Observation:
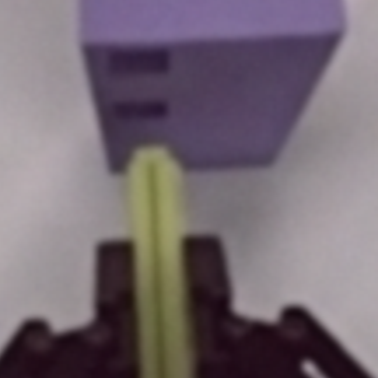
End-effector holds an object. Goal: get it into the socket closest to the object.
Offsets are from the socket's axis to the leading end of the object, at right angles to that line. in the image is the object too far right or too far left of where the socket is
too far right
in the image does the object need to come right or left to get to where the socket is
left
